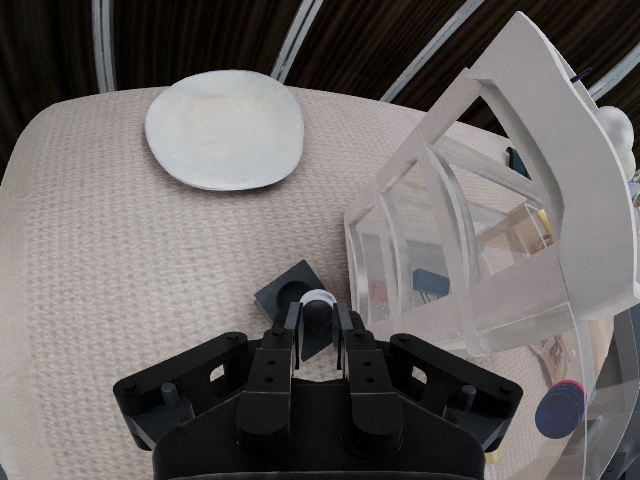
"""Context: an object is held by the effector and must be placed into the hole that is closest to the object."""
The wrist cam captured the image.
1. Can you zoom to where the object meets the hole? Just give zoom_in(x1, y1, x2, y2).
zoom_in(230, 230, 360, 360)
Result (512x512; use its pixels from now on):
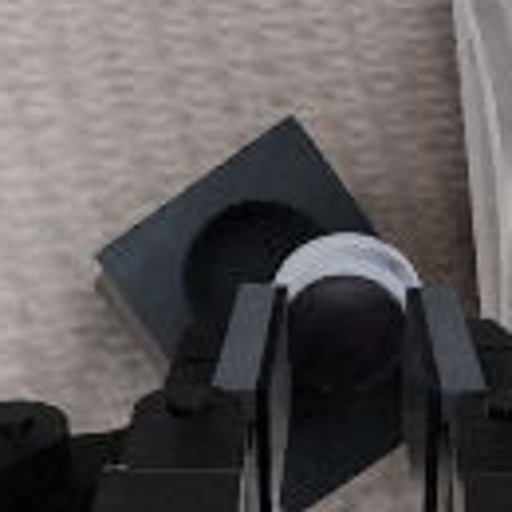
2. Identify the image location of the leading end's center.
[346, 300]
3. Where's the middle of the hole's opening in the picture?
[261, 279]
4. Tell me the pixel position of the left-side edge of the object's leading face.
[271, 299]
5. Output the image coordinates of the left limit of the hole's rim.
[181, 278]
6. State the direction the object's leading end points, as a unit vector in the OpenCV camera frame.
[-0.01, -0.23, 0.97]
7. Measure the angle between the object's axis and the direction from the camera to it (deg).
27
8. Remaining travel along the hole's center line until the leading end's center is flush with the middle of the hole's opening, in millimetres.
Hard to tell when looking along the axis: probably 4 to 23 mm. A side view would help.
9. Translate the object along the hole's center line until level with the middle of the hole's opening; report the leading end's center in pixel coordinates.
[346, 292]
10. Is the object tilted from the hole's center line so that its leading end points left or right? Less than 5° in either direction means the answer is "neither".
neither
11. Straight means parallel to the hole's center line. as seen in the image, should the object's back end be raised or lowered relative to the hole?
it should be raised.
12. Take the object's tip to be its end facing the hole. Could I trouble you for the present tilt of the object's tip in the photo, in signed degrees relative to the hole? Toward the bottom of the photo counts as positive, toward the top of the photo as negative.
-20°
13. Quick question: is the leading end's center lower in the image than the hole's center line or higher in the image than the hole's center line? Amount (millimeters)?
2.0 mm lower
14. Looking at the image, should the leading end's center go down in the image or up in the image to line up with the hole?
Up
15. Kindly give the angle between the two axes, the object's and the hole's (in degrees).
20
